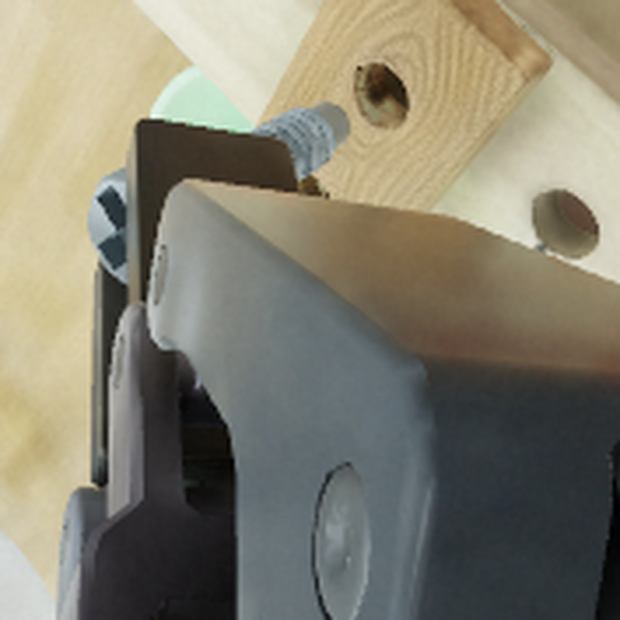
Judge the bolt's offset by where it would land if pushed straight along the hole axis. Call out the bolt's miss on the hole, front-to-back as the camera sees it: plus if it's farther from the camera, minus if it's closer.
-1.7 mm
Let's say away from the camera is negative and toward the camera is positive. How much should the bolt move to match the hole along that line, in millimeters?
-1.7 mm
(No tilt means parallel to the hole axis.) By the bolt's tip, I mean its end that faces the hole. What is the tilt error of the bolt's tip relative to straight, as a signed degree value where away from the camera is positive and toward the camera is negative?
+11°
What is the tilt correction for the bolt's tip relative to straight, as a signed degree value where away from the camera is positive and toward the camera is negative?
-11°
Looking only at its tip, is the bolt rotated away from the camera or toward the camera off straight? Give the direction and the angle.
Away from the camera, 11°
